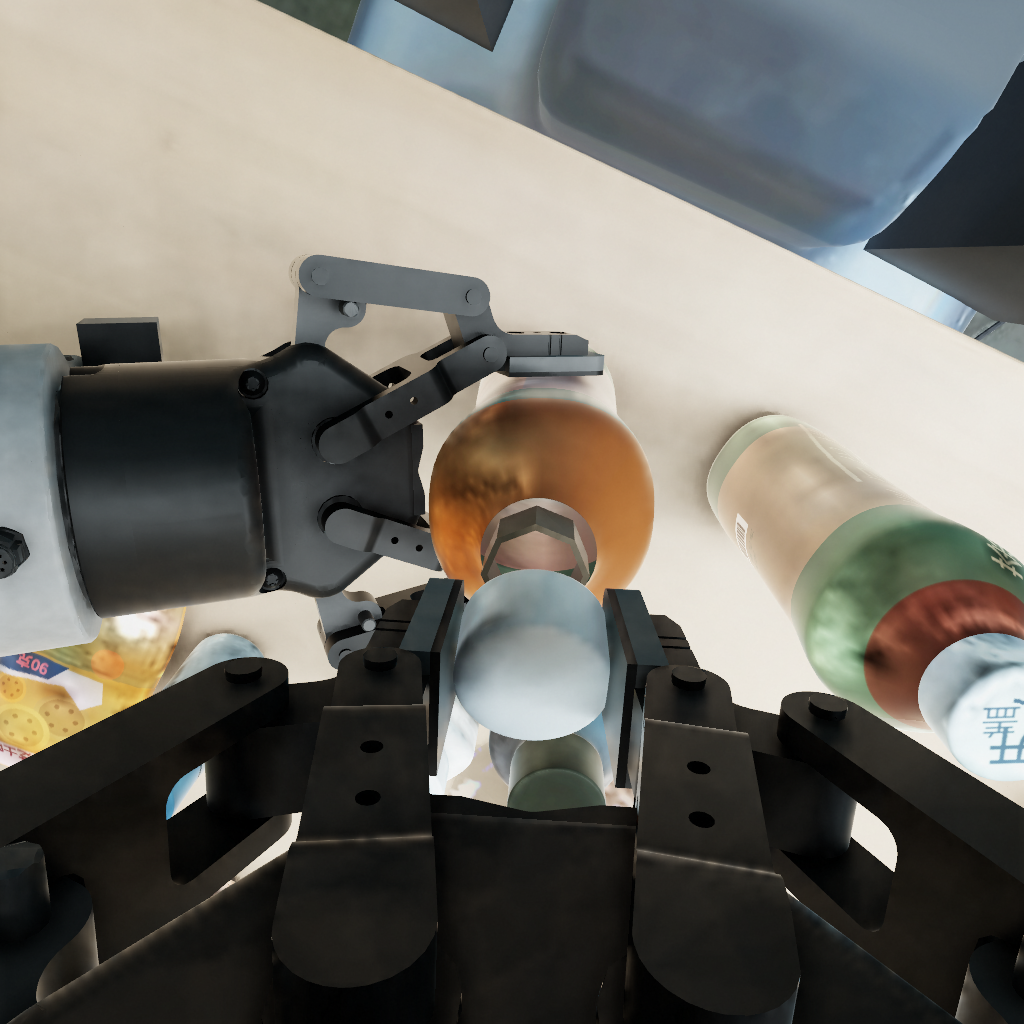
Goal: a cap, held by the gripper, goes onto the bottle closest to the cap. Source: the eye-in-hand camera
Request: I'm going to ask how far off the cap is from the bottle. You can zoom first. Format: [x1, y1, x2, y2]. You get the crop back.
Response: [390, 430, 710, 750]
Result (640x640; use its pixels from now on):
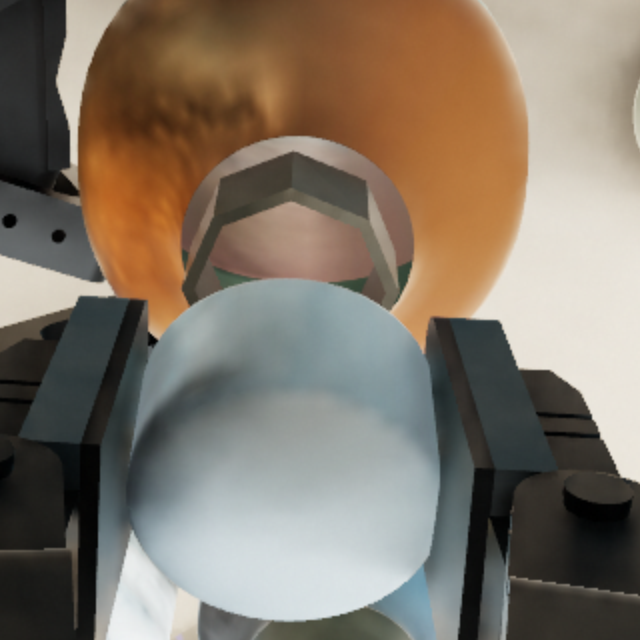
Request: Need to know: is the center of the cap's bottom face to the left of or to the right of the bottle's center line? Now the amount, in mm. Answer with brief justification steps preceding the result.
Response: Leading end at [288, 394], bottle at [290, 291]
Gap along the axis ≈ 18.6 mm
Pushed straight on, it lands at [291, 319]
Its miss has a component of 2.9 px to the right
Scale that way ≈ 8.91 px/mm
Offset = 2.9 / 8.91 = 0.3 mm
So: right, 0.3 mm
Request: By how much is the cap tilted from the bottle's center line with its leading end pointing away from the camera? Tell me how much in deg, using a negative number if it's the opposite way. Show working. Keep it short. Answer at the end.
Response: If it were straight, the cap would be seen about 27° from end-on
It's seen about 39° from end-on
Its rear end leans 39 - 27 = 12° further from the camera, so its leading end points nearer to the camera
So: -12
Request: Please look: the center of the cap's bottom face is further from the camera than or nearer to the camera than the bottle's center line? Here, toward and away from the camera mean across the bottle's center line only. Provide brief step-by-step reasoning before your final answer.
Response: Leading end at [288, 394], bottle at [290, 291]
Gap along the axis ≈ 18.6 mm
Pushed straight on, it lands at [291, 319]
Its miss has a component of 28.6 px further from the camera
Scale that way ≈ 8.21 px/mm
Offset = 28.6 / 8.21 = 3.5 mm
So: further
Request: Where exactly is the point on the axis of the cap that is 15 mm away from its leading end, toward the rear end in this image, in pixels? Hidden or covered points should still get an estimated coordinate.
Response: [285, 495]
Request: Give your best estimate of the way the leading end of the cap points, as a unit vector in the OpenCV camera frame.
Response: [0.04, -0.50, 0.86]
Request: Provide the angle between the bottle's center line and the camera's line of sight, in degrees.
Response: 23°
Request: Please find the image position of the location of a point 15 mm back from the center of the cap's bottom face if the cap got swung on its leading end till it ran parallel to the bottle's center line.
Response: [284, 467]
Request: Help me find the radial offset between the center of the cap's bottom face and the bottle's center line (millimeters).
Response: 3.5 mm
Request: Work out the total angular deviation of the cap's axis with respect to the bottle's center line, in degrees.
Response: 12°
